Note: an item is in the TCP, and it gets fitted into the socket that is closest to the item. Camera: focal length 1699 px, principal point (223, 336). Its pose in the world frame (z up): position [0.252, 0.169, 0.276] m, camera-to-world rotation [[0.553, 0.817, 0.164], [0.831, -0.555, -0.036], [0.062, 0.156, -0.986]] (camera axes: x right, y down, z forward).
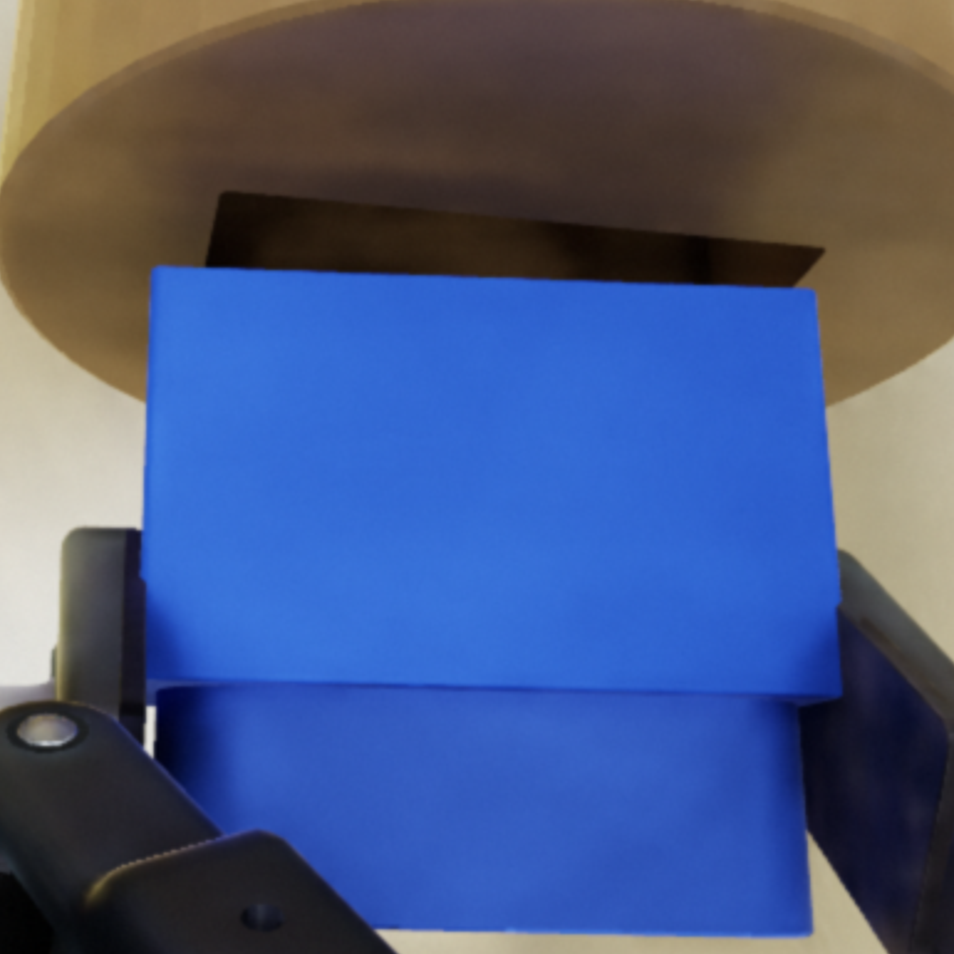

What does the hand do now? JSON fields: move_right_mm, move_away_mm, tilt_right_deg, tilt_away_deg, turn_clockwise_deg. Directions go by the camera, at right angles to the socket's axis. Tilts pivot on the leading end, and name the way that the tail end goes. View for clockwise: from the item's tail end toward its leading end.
{"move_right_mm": 3.5, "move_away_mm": 11.9, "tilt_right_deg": 0, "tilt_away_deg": -9, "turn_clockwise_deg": 3}

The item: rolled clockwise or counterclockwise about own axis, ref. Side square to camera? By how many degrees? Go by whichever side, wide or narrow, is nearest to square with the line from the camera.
10 degrees clockwise

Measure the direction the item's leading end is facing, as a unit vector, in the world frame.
[-0.72, 0.54, -0.43]

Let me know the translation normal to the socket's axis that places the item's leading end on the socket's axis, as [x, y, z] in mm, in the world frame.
[8.6, 1.1, -8.8]

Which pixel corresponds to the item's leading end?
(458, 325)

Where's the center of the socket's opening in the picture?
(490, 289)

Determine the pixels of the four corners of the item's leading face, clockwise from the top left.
(151, 265), (819, 288), (713, 375), (150, 357)

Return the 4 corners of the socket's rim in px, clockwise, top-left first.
(220, 190), (829, 248), (716, 371), (192, 325)

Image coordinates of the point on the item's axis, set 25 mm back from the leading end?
(462, 567)

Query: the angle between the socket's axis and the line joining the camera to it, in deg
63

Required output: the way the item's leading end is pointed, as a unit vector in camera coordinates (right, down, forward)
[0.02, -0.96, 0.29]

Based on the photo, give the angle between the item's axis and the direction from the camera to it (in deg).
73

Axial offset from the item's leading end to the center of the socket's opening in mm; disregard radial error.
10.2 mm

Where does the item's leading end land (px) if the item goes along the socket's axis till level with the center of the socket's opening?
(457, 238)
